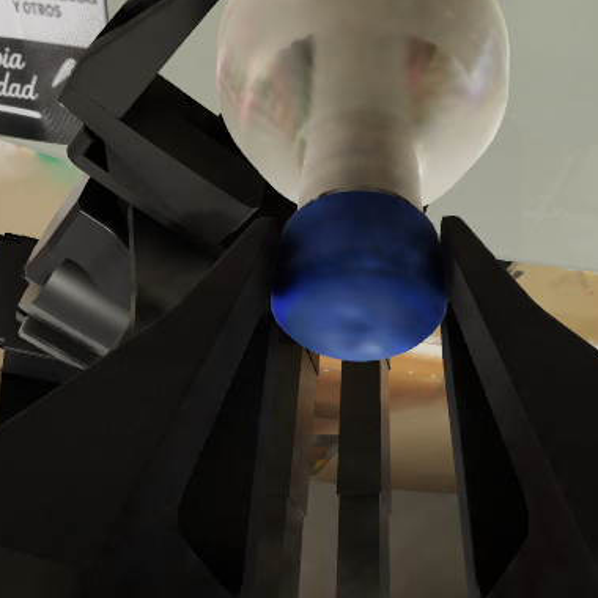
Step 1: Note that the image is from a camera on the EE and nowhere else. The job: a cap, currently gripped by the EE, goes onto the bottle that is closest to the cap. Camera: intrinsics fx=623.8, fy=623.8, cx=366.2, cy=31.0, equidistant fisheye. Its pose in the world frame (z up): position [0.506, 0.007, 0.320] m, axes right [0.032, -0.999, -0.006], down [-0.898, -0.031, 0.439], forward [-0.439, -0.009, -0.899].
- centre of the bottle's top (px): [359, 234]
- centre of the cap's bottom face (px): [359, 251]
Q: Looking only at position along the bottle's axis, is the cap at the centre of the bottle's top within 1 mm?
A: no
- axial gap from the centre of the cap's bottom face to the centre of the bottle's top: 5.9 mm
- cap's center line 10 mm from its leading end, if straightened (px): [358, 294]
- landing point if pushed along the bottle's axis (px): [359, 228]
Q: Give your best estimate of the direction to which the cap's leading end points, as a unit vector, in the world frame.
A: [-0.02, 0.01, -1.00]
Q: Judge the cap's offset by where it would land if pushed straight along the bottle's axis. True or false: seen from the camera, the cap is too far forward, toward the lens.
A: True
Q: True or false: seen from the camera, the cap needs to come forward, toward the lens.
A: False
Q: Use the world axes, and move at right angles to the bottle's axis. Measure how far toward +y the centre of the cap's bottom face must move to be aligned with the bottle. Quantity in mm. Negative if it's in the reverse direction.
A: -0.1
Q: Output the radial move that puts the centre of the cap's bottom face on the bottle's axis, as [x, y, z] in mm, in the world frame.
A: [-1.7, -0.1, 0.0]
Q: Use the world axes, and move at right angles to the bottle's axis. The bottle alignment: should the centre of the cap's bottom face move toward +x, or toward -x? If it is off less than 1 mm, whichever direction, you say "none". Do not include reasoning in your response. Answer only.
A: -x
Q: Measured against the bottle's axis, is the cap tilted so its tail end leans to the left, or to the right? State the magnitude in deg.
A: right, 1°
